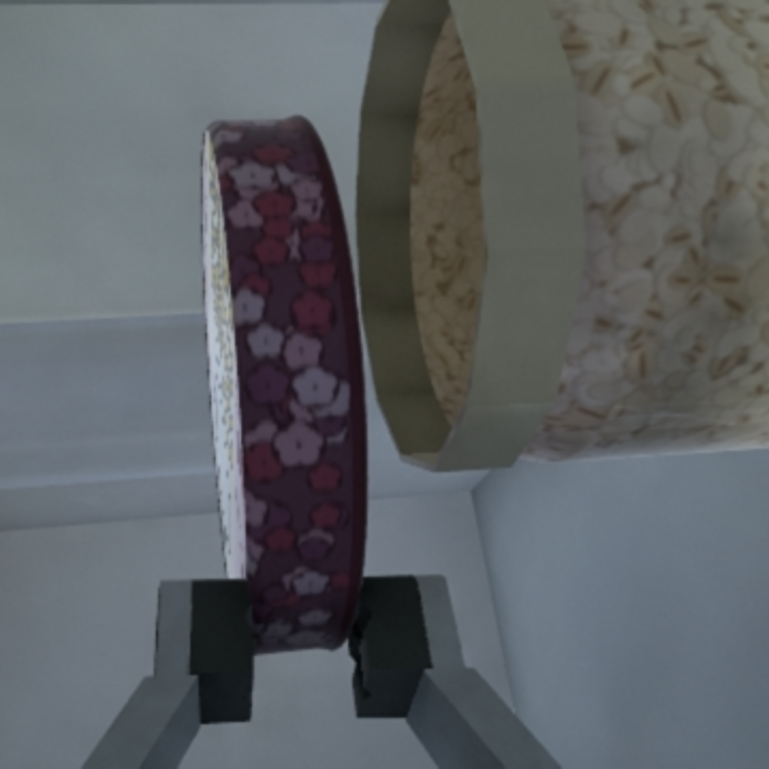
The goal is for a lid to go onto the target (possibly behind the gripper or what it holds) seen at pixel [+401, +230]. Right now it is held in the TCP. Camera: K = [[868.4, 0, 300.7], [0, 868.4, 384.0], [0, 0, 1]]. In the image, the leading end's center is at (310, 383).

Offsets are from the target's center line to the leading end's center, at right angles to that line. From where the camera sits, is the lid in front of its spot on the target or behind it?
behind
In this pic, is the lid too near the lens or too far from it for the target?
Too far
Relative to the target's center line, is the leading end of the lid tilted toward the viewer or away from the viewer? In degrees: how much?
1° away
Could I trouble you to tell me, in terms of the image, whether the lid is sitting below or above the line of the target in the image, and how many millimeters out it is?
Below, 29 mm
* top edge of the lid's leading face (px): (296, 120)
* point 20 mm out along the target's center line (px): (299, 233)
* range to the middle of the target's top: 17.2 cm
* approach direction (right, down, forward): [0.99, -0.06, 0.14]
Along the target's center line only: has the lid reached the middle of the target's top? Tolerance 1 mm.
no
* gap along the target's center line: 18 mm
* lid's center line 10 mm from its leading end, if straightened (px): (261, 385)
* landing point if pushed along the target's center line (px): (398, 378)
